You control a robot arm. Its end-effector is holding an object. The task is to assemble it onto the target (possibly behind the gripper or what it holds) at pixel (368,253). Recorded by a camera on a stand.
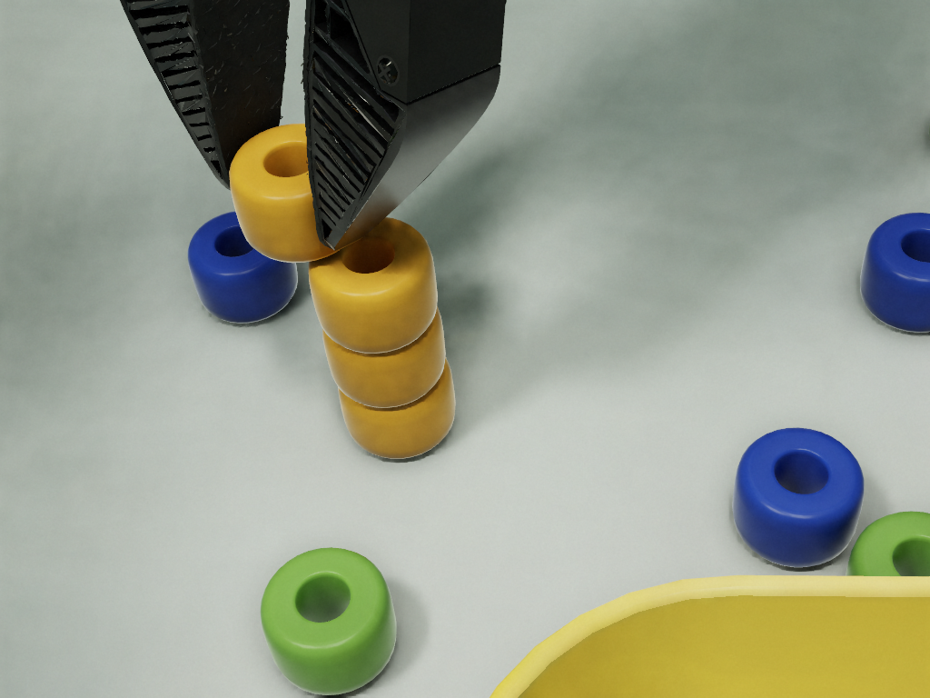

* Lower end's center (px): (304, 225)
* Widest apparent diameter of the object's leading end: 119 px
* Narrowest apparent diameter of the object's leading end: 77 px
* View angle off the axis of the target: 47 degrees
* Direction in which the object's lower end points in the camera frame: [0.07, 0.68, 0.73]
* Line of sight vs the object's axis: 49 degrees
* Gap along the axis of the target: 1 mm
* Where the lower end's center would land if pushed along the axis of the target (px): (305, 228)
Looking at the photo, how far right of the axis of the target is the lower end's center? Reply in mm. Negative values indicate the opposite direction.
-12
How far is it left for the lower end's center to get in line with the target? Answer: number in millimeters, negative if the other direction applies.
-12
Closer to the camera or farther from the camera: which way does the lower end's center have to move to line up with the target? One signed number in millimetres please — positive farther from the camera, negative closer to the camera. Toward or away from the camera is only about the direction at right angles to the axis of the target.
-12
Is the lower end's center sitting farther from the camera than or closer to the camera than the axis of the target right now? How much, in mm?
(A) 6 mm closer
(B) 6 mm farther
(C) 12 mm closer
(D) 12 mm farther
D
